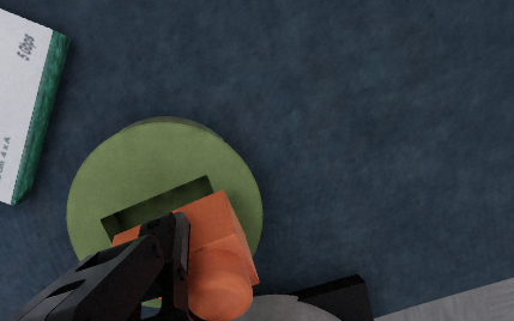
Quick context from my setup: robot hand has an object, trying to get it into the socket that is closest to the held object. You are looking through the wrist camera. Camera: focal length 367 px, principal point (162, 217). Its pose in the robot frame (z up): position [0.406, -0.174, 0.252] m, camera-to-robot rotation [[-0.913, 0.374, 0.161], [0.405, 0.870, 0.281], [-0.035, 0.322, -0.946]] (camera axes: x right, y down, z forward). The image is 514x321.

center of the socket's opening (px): (163, 223)
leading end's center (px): (178, 235)
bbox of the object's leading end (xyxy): [112, 188, 245, 274]
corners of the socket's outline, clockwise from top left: (99, 219), (206, 174), (228, 227), (124, 268)
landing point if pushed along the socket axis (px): (178, 225)
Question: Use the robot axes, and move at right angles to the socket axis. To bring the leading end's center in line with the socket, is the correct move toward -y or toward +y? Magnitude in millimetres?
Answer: 4.7 mm -y
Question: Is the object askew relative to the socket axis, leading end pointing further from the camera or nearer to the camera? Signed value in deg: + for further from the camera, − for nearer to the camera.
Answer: -14
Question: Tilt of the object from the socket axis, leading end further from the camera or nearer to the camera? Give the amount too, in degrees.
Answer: 14 degrees nearer
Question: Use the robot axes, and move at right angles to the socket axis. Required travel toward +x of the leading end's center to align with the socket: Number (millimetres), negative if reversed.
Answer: 7.3
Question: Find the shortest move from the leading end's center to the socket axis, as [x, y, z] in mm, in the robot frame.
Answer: [7.3, -4.7, 0.0]
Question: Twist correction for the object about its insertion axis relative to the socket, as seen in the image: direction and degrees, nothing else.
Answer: clockwise 3°
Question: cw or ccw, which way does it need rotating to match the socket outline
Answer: cw
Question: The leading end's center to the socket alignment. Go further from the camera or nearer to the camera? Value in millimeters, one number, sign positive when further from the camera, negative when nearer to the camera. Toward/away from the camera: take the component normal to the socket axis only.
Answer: -1.1
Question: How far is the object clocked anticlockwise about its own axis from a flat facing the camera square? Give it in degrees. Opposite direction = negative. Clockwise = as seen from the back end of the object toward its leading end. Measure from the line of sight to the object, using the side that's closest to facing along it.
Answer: 24
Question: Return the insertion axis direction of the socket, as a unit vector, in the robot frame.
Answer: [0.00, 0.00, -1.00]
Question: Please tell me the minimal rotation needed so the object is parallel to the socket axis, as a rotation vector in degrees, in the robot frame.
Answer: [14, -5, 0]
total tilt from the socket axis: 14 degrees
